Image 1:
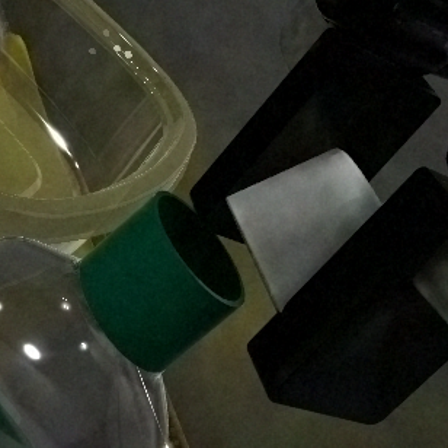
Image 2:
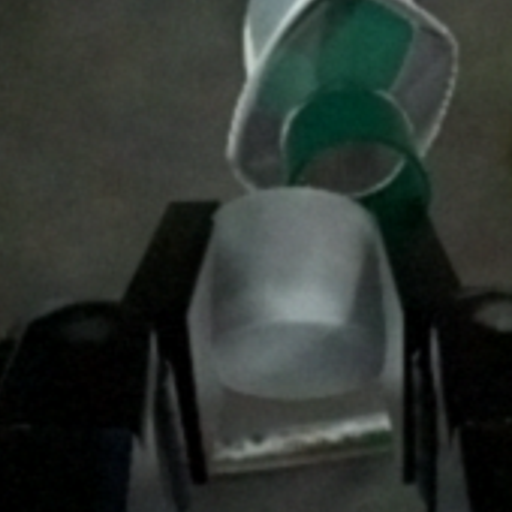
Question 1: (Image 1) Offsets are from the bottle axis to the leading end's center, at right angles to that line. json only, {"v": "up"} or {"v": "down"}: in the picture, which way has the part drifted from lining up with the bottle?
{"v": "down"}

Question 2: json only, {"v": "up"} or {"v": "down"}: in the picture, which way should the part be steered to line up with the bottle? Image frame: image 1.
{"v": "up"}

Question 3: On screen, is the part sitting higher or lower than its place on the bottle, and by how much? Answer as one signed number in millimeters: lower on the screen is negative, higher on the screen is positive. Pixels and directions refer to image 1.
-8.5 mm

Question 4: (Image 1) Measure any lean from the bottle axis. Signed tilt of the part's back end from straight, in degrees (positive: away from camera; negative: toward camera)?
+18.3°

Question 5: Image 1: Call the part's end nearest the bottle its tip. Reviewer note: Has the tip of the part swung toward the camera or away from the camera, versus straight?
The tip has swung 18.3° toward the camera.

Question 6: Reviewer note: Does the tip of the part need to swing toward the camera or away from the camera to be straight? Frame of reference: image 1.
The tip needs to swing 18.3° away from the camera.

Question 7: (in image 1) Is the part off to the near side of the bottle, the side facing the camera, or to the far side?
near

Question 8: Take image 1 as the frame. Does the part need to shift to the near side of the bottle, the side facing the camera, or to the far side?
far

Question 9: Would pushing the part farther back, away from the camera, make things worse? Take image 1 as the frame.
No

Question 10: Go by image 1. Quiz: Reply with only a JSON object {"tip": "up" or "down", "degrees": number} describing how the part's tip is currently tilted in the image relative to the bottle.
{"tip": "up", "degrees": 14.0}

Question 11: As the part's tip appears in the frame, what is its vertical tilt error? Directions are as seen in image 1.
Tip tilted up
